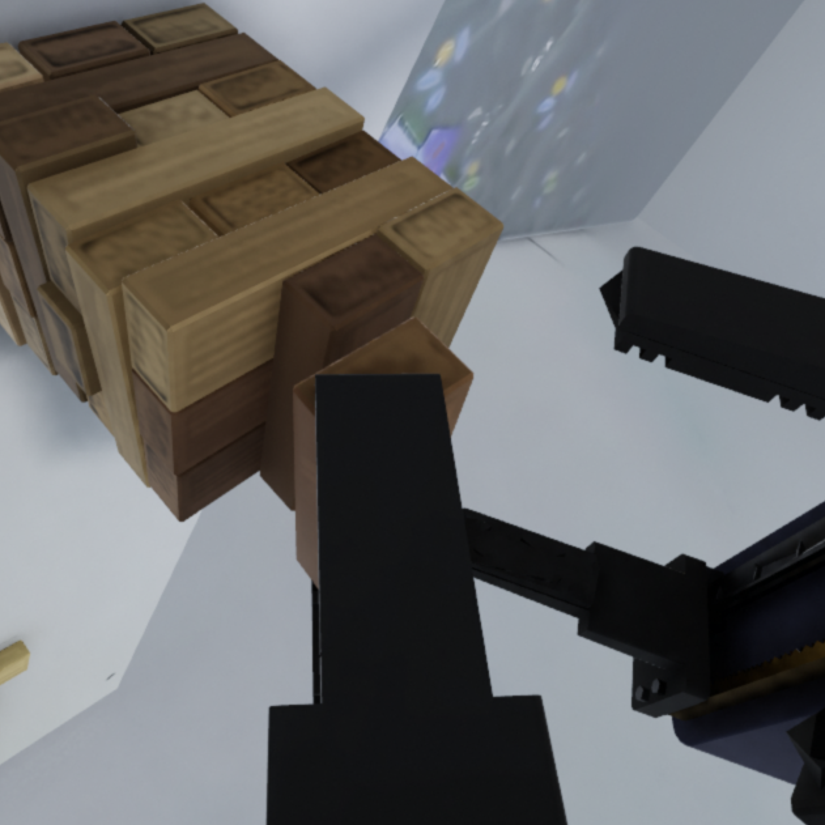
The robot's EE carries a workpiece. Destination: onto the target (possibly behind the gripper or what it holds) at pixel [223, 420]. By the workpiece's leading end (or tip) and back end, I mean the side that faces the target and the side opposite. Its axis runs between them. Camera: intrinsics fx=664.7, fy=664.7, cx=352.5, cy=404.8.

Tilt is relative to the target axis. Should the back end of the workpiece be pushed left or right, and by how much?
Right, 4°
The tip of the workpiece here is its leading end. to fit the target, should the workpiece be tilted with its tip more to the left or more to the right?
left
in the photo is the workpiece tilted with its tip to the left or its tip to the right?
right
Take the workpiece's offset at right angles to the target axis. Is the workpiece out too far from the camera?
No
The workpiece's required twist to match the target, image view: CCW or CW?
CW
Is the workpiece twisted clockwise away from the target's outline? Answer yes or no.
No
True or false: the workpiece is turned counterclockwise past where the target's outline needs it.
True
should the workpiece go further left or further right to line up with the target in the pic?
further left
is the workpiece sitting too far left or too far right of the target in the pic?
too far right
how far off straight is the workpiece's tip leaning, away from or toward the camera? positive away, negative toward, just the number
+4°
